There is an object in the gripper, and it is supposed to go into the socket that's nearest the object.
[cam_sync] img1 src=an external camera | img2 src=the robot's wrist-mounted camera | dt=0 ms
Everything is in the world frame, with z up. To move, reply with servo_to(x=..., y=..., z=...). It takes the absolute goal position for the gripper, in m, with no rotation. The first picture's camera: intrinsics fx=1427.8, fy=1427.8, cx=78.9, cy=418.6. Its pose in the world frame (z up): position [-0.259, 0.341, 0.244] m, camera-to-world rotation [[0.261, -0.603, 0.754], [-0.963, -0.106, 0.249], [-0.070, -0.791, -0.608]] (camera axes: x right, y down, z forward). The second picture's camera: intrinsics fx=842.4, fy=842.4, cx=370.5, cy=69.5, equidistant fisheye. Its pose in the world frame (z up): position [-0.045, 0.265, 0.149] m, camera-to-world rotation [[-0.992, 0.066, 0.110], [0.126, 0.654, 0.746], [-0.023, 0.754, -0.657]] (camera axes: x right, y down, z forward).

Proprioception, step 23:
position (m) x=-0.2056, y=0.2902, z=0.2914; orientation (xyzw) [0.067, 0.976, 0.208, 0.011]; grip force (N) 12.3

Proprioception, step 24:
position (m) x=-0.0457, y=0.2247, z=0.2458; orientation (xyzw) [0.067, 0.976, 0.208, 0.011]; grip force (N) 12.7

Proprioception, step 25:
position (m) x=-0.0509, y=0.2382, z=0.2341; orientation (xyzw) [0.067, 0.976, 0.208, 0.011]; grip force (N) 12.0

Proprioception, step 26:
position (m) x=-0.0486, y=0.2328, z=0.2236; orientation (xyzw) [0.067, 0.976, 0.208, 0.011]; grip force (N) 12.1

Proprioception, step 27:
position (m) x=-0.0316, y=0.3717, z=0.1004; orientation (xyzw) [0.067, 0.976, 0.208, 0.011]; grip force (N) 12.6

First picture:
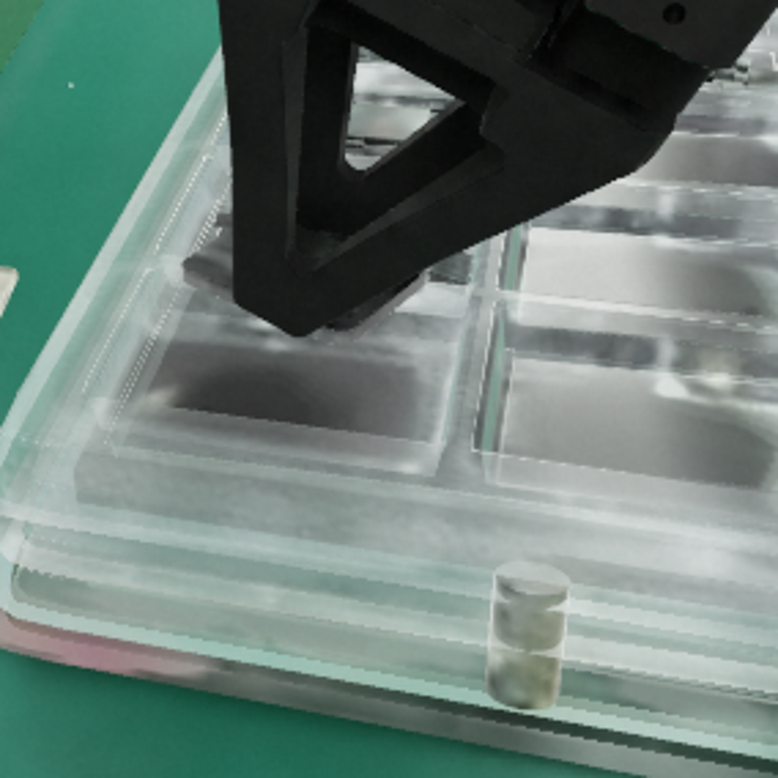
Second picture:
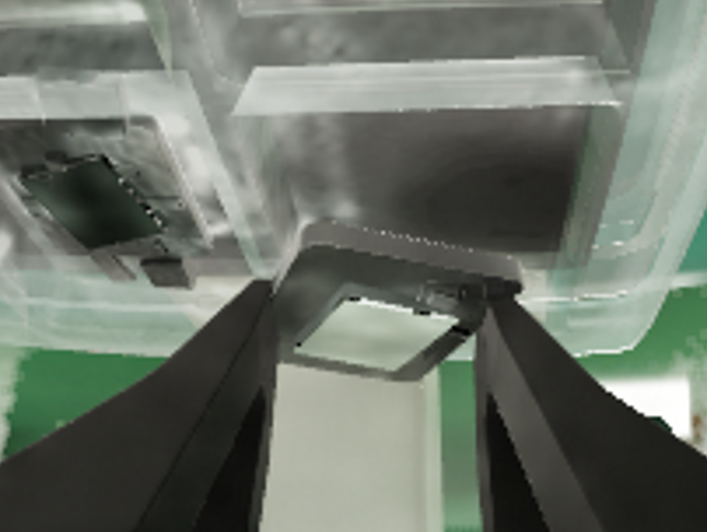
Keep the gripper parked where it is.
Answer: servo_to(x=-0.0316, y=0.3717, z=0.1004)

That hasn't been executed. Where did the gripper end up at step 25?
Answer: x=-0.0509, y=0.2382, z=0.2341

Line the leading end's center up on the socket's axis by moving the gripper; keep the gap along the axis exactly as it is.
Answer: servo_to(x=-0.0403, y=0.3736, z=0.1004)
